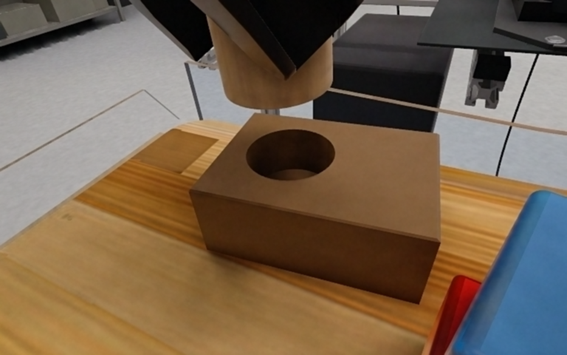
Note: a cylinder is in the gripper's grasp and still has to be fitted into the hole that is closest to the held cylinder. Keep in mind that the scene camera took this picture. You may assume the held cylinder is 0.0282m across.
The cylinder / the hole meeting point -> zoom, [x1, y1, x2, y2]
[170, 70, 390, 290]
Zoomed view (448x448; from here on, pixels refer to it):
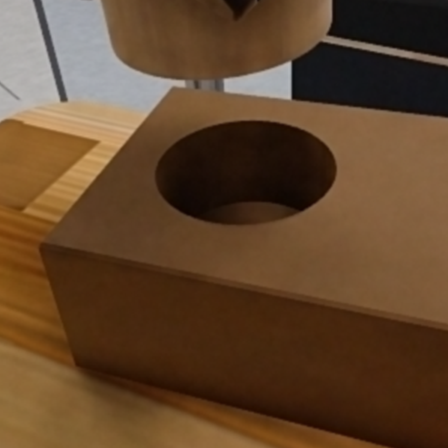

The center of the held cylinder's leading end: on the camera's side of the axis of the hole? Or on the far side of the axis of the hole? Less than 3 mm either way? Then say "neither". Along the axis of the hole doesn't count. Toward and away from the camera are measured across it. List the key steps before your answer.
Leading end at [221, 28], hole at [245, 167]
Gap along the axis ≈ 26.1 mm
Pushed straight in, it lands at [233, 192]
Its miss has a component of 24.2 px towards the camera
Scale that way ≈ 3.74 px/mm
Offset = 24.2 / 3.74 = 6.5 mm
Answer: camera's side

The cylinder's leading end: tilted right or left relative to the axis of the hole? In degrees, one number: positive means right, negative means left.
3
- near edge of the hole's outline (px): [249, 224]
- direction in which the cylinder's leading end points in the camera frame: [0.11, 0.77, 0.63]
